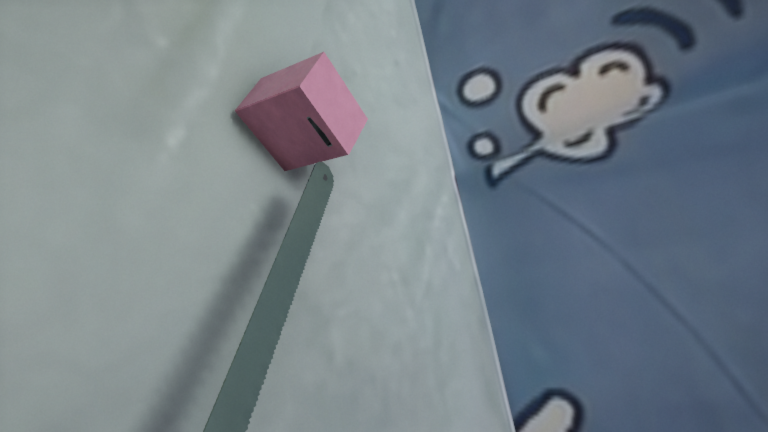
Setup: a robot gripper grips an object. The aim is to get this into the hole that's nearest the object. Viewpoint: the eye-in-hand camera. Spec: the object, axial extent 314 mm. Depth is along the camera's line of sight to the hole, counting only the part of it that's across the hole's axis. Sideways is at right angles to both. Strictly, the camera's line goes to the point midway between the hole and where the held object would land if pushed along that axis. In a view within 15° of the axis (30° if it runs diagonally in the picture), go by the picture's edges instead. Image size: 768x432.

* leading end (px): x=327, y=166
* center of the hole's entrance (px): x=320, y=131
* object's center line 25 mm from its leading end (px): x=309, y=213
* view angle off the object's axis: 42.9°
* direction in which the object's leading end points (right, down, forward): [0.17, -0.70, 0.69]
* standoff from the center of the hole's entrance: 7.5 mm
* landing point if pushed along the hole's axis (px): x=335, y=153

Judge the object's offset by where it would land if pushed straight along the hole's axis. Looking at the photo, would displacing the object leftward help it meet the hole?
Yes

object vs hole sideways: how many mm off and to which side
9.0 mm, right

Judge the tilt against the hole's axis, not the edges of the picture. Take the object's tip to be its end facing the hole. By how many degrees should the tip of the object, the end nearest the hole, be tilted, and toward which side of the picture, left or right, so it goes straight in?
5.1° to the right

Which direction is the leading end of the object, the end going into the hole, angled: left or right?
left

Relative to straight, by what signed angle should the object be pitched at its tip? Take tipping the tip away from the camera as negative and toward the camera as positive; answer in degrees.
+7.2°

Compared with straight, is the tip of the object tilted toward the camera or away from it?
The tip is tilted 7.2° away from the camera.

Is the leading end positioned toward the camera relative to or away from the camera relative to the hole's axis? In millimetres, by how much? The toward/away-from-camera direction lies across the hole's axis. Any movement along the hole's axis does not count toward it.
6.2 mm away

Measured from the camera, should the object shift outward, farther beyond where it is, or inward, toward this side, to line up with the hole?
Inward
